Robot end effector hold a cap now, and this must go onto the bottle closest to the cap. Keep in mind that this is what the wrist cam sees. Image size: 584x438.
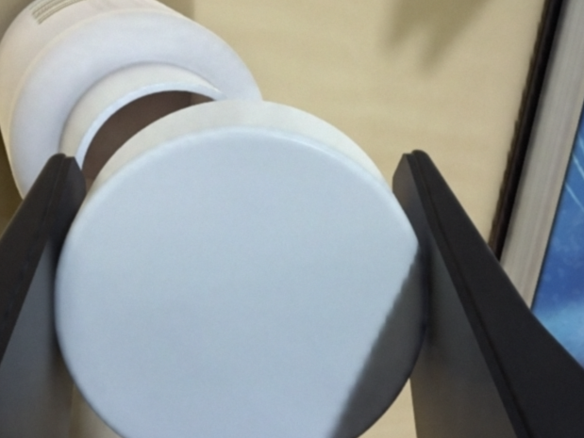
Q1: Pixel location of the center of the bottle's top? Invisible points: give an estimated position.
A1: (172, 181)

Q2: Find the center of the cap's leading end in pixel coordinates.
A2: (240, 263)

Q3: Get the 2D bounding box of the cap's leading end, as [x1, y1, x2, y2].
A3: [75, 99, 405, 412]

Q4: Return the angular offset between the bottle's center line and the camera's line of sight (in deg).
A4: 20.5 degrees

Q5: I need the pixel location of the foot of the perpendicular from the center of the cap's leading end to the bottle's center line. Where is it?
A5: (237, 263)

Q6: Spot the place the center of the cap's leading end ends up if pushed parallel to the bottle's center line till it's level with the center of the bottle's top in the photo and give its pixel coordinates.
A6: (175, 181)

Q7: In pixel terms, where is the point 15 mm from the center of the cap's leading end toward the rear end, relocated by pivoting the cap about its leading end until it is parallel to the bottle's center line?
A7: (275, 307)

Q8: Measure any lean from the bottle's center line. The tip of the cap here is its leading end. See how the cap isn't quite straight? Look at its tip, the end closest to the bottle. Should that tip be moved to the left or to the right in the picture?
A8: Left

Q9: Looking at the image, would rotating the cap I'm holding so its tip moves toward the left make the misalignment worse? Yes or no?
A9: No

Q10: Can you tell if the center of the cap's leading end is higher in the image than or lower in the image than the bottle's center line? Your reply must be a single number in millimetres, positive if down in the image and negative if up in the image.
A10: 0.1

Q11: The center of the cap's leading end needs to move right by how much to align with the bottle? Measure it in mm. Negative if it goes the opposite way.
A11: -0.5

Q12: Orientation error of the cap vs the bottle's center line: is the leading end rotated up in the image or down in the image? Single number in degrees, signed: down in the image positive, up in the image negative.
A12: 3.4

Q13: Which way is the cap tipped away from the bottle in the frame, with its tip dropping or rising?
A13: dropping
